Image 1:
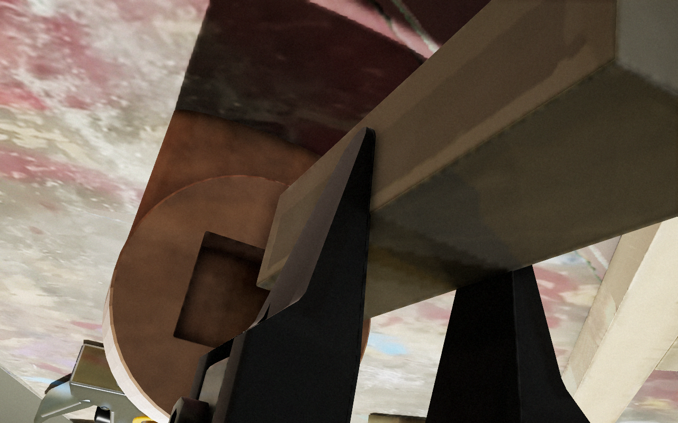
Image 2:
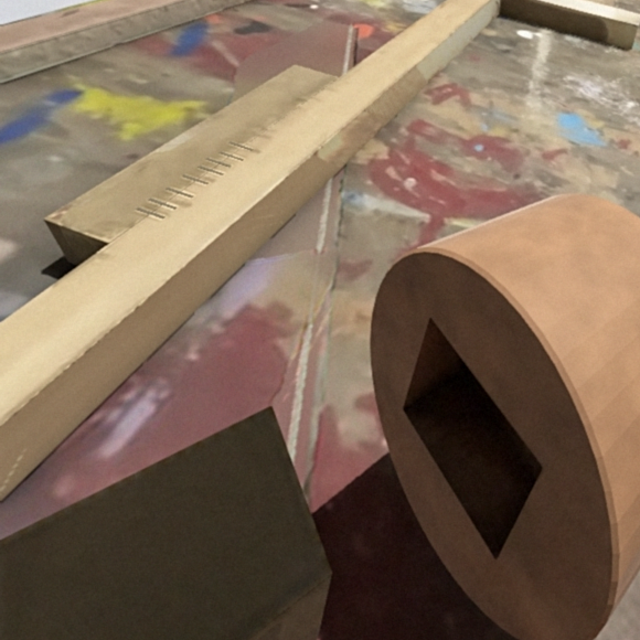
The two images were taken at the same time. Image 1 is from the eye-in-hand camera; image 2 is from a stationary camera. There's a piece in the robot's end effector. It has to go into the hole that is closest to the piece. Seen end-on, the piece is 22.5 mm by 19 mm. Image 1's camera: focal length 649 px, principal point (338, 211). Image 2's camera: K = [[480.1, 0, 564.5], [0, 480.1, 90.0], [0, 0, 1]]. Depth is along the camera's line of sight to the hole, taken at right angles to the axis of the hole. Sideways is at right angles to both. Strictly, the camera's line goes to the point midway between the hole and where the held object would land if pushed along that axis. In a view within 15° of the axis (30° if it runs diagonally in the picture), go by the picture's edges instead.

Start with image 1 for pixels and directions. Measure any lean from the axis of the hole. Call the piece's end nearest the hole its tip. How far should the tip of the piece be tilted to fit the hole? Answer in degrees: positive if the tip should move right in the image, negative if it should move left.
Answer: +3°
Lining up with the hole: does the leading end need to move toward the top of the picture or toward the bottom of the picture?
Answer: Down
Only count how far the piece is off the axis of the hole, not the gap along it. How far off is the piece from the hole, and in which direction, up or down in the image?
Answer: 5.4 mm up
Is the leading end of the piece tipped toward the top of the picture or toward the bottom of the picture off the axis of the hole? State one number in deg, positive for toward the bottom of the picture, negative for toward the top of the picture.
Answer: +1
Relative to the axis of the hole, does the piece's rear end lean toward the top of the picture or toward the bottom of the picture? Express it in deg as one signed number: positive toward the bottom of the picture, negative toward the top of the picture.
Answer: -1
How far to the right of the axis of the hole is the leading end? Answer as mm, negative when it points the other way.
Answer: +8.5
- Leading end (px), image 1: (321, 258)
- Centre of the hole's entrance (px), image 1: (250, 300)
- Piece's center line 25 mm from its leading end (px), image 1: (382, 222)
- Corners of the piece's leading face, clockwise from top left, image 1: (279, 194), (379, 232), (362, 321), (255, 286)
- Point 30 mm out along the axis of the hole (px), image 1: (292, 272)
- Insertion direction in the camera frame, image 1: [-0.37, 0.28, 0.89]
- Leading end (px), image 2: (294, 518)
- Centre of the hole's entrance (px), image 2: (461, 433)
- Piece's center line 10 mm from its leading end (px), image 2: (203, 578)
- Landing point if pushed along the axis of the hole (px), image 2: (427, 423)
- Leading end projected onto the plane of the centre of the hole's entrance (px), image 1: (289, 278)
